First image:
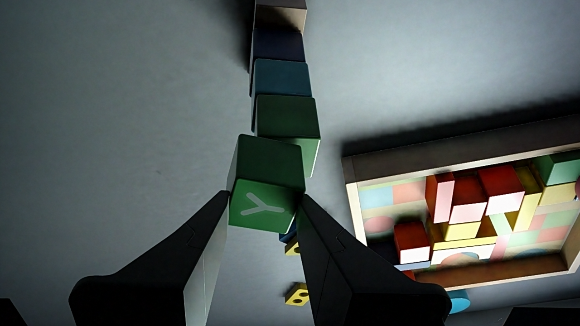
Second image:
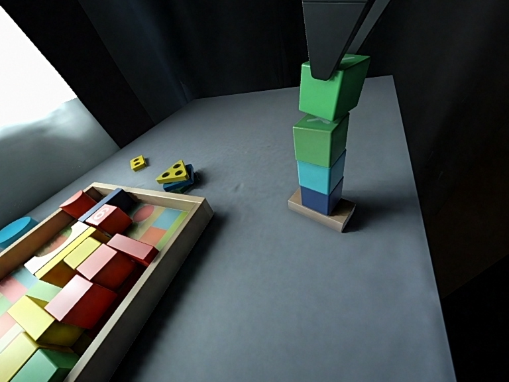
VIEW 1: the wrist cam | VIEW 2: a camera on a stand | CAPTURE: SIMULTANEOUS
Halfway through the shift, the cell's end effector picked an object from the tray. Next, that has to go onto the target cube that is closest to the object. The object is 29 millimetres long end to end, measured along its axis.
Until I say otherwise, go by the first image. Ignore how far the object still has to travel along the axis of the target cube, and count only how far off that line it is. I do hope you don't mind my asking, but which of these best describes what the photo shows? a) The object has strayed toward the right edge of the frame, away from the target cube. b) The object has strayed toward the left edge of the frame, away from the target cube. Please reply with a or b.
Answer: b
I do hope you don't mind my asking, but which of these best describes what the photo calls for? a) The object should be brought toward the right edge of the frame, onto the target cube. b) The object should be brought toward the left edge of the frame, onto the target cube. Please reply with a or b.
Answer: a
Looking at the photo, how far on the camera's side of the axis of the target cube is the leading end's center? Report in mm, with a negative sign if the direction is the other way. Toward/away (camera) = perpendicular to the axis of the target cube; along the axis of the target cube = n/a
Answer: 1
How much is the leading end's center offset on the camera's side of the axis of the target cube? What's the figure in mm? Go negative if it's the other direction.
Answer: 1
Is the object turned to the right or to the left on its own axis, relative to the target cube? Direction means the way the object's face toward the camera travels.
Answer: right
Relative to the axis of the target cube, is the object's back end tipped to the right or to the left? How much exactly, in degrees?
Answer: left, 0.4 degrees
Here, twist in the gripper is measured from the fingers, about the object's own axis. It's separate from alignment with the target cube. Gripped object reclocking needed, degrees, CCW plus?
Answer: +10.8°
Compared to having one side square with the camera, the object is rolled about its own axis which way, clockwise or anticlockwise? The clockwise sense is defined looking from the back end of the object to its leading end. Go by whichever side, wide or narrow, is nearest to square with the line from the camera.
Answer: clockwise
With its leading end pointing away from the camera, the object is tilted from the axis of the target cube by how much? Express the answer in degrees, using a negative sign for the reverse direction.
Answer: 7.7
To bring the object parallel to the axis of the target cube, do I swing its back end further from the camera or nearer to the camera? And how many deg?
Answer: further, 7.7 degrees
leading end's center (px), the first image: (263, 162)
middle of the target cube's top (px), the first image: (286, 158)
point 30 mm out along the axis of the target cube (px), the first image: (289, 210)
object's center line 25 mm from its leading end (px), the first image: (263, 200)
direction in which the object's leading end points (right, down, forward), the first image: [-0.05, -0.65, 0.76]
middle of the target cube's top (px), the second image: (320, 118)
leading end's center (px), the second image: (327, 108)
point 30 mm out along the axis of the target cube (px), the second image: (321, 69)
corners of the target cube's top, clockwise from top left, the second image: (291, 126), (311, 108), (350, 111), (332, 131)
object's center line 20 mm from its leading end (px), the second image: (332, 77)
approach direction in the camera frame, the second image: [0.23, 0.71, 0.67]
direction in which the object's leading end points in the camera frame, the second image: [0.11, 0.67, 0.73]
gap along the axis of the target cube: 3 mm
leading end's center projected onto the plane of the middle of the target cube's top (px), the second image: (327, 112)
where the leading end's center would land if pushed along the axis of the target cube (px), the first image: (263, 158)
